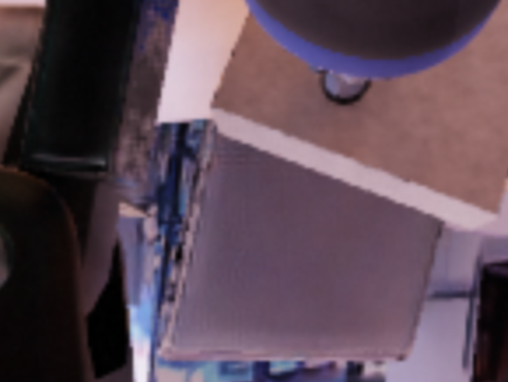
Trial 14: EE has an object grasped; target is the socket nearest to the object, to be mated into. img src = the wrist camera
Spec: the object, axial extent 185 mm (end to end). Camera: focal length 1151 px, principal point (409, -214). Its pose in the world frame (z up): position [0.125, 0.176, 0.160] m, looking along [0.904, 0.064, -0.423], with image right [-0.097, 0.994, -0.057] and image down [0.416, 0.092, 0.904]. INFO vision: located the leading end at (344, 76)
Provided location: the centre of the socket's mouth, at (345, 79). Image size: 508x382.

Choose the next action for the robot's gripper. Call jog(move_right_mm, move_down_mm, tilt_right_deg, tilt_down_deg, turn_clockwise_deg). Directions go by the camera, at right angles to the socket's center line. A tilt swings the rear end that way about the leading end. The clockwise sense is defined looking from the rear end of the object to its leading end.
jog(0.2, 0.4, 0, 1, 0)
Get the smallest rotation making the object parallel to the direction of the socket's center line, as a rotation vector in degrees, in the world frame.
[0, 1, 0]
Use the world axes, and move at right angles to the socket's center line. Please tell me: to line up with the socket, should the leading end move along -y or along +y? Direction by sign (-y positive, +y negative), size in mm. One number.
-0.2
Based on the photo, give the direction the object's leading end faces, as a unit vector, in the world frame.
[1.00, 0.01, 0.03]
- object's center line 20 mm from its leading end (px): (349, 50)
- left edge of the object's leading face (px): (323, 75)
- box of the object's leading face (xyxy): [323, 54, 366, 97]
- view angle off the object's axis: 12 deg
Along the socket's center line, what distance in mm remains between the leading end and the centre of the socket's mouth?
Unclear when looking along the axis: about 0 to 8 mm. A look from the side would settle it.
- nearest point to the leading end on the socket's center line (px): (345, 78)
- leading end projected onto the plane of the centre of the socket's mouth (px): (344, 77)
